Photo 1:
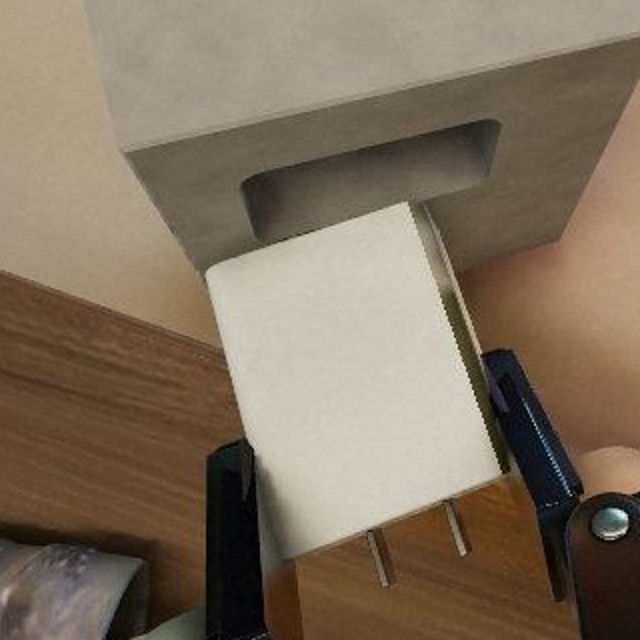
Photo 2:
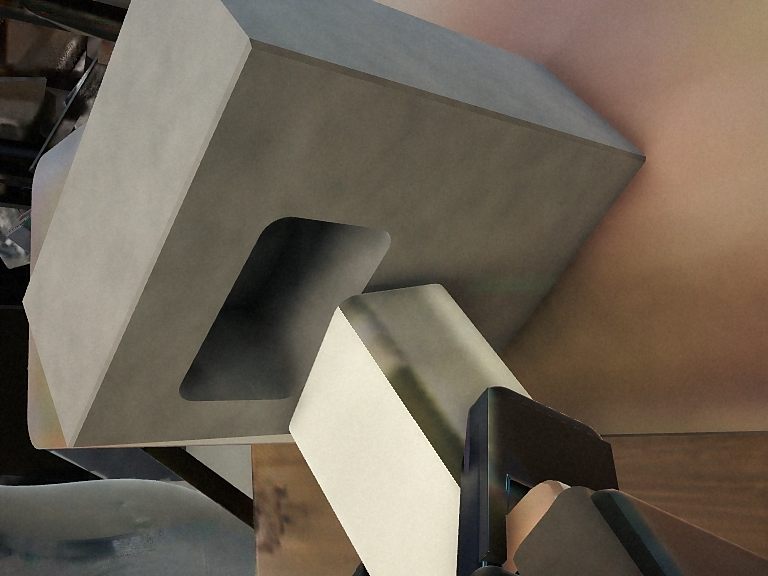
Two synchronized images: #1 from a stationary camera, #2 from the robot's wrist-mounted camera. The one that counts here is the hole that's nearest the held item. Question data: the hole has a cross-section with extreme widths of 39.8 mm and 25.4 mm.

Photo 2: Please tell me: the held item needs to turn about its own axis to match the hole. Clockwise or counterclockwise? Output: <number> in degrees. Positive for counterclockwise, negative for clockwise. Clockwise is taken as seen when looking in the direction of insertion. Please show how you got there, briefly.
Across its leading end, its midline runs from (307, 370) to (413, 349)
Matched to the hole, that would run from (312, 360) to (408, 359)
So it's rolled about 12° counterclockwise
So: -12
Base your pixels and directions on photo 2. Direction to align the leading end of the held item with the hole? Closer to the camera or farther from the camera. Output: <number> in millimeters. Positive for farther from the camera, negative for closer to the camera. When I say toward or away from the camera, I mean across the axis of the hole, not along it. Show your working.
Photo 2: leading end at (362, 359), hole at (284, 317)
Photo 1: leading end at (328, 248), hole at (377, 181)
Let g be the gap along the axis, d the offset away from photo 2's camera, and s the offset to the right in photo 2
s ≈ 7.9 mm
In photo 2 it looks 14.1 mm out along the axis: 0.78 g + 0.62 d - 0.02 s = 14.1
In photo 1 it looks -11.8 mm across the axis (right is positive): -0.75 d + 0.66 s = -11.8
Solving: g = 0.2 mm, d = 22.7 mm
So: -22.7
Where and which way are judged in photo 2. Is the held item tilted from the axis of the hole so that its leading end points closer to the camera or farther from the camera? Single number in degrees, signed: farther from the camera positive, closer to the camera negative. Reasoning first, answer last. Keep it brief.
If it were straight, the held item would be seen about 57° from end-on
It's seen about 58° from end-on
Its rear end leans 58 - 57 = 1° farther from the camera, so its leading end points closer to the camera
So: -1
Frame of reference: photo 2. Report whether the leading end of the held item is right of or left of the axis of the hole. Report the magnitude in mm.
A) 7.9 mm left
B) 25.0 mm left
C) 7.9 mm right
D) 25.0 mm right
C
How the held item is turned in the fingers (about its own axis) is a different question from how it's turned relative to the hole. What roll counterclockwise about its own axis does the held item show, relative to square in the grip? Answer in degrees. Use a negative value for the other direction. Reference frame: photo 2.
9
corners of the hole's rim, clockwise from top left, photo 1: (232, 179), (504, 112), (487, 182), (258, 245)
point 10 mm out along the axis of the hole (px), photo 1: (396, 237)
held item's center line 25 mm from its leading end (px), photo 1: (368, 381)
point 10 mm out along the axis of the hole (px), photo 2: (309, 360)
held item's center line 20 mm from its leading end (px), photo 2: (416, 442)
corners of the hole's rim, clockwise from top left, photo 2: (268, 213), (399, 231), (297, 398), (171, 402)
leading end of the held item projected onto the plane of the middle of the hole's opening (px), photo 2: (362, 358)
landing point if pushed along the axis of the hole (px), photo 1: (328, 246)
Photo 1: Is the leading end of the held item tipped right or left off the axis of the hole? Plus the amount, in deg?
0°
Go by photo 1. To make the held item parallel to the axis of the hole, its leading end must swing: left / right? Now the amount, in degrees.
0°
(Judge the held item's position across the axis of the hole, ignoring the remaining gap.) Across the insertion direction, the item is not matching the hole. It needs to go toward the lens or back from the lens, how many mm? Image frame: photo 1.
Toward the lens, 21.3 mm.
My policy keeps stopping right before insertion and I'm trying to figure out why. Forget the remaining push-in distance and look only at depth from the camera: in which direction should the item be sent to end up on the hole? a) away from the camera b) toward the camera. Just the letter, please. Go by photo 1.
b
